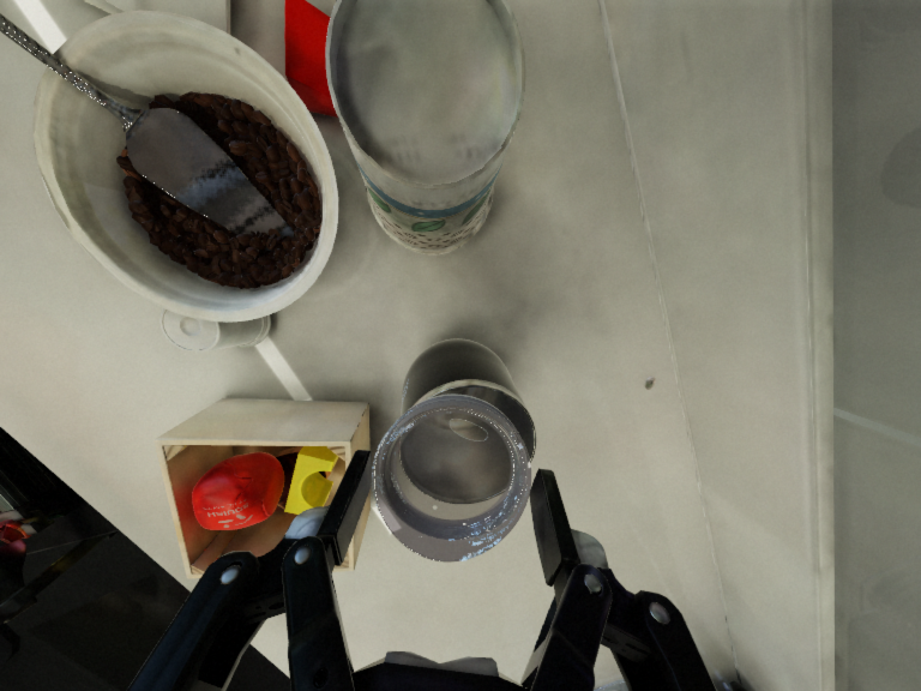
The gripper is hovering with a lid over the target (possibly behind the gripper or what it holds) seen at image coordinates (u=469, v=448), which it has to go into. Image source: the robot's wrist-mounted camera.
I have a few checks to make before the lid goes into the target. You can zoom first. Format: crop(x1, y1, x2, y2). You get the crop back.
crop(290, 300, 550, 560)
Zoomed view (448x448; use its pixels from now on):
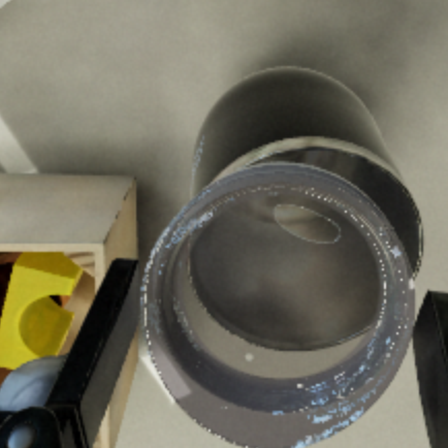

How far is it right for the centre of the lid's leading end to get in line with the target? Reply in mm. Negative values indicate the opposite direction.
9.6

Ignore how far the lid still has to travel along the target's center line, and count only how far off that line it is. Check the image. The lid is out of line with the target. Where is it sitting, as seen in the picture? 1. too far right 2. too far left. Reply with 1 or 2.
2

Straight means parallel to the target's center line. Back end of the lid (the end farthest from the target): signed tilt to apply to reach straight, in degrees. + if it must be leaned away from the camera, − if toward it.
9°

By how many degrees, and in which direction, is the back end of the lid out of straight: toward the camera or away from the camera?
9°, toward the camera

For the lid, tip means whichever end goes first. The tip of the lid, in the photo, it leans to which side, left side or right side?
right

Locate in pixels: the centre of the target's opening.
(307, 256)

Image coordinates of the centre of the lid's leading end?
(280, 275)

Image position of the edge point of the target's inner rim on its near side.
(293, 151)

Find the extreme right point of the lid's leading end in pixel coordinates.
(399, 260)

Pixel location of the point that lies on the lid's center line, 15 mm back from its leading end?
(278, 305)

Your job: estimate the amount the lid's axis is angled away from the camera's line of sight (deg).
30 degrees

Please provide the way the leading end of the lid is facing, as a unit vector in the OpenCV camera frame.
[0.00, -0.13, 0.99]

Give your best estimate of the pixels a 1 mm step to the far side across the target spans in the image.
2.6

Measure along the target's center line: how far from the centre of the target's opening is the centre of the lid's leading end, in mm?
8.5 mm

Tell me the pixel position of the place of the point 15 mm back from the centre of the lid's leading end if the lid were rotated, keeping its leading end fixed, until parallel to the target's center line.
(284, 312)

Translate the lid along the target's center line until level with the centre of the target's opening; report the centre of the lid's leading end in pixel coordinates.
(278, 257)
